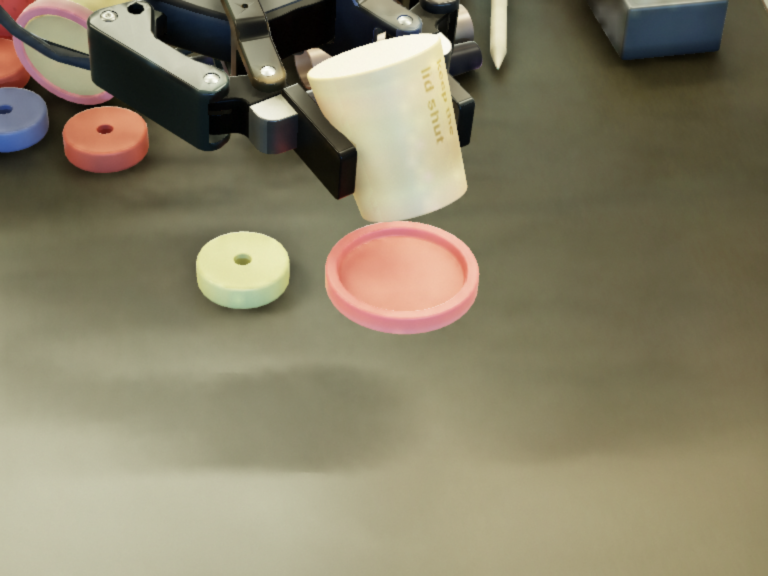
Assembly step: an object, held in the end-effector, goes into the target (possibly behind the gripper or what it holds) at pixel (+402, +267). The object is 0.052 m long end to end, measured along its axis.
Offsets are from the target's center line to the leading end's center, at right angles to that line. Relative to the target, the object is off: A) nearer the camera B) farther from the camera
B

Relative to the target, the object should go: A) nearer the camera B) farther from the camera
A

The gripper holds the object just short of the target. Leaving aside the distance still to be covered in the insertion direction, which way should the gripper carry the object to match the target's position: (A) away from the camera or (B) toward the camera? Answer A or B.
B

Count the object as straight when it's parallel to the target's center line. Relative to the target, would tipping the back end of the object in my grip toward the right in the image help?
Yes

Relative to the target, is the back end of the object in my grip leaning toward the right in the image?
No

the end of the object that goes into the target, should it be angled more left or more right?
left

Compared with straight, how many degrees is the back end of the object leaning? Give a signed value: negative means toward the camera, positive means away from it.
+20°

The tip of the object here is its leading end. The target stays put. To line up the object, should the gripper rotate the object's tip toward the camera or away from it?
Rotate the tip 20° away from the camera.

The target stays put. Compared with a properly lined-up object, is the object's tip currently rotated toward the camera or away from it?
The tip is rotated 20° toward the camera.

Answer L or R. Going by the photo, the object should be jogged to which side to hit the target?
L

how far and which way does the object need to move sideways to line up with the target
3.1 mm left
